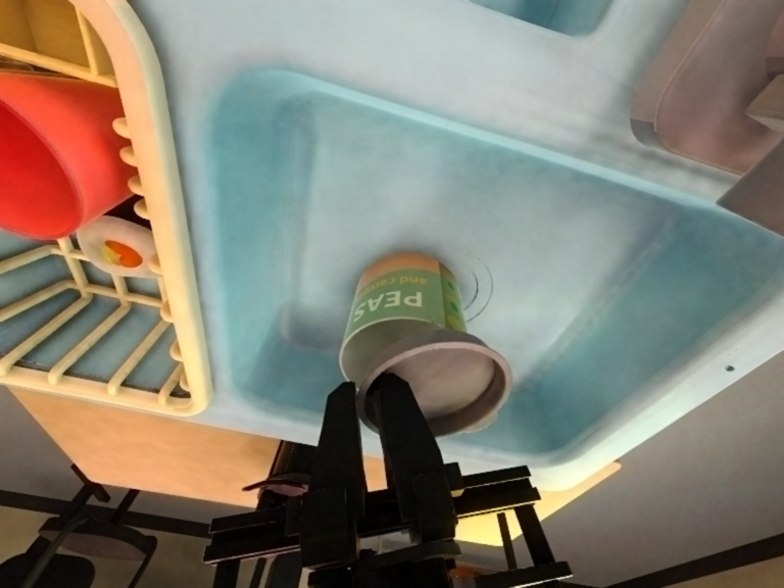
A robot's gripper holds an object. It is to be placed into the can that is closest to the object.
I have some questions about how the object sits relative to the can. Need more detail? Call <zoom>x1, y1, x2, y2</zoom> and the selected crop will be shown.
<zoom>260, 200, 630, 570</zoom>
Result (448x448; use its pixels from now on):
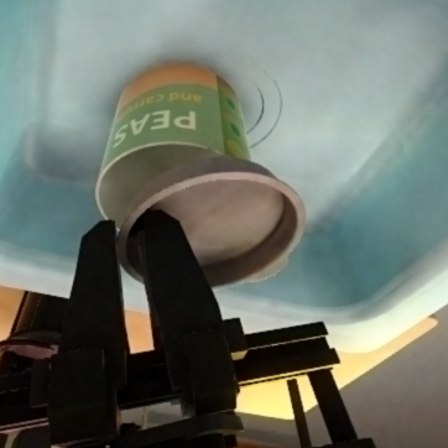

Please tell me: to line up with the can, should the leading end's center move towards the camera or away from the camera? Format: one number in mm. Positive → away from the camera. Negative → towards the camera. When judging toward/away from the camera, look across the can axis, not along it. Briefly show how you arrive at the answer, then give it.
Leading end at (205, 217), can at (175, 202)
Gap along the axis ≈ 7.8 mm
Pushed straight in, it lands at (204, 200)
Its miss has a component of 2.5 px towards the camera
Scale that way ≈ 1.71 px/mm
Offset = 2.5 / 1.71 = 1.5 mm
Final answer: 1.5

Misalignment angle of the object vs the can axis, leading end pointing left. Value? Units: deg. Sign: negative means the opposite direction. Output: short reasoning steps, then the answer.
Leading end at (205, 217)
10 mm back along its center line: (212, 240)
If it were straight, that would be at (206, 240)
The difference has a component of 5.7 px right
At about 2.9 px/mm, that's 5.7 / 2.9 = 2.0 mm
Its rear end leans asin(2.0 / 10) = 12° that way, so its leading end points left
Final answer: 12

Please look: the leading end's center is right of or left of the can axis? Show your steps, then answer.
Leading end at (205, 217), can at (175, 202)
Gap along the axis ≈ 7.8 mm
Pushed straight in, it lands at (204, 200)
Its miss has a component of 29.5 px right
Scale that way ≈ 2.58 px/mm
Offset = 29.5 / 2.58 = 11.4 mm
Final answer: Right
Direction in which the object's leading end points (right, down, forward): [-0.13, -0.58, 0.80]
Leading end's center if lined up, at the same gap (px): (174, 219)
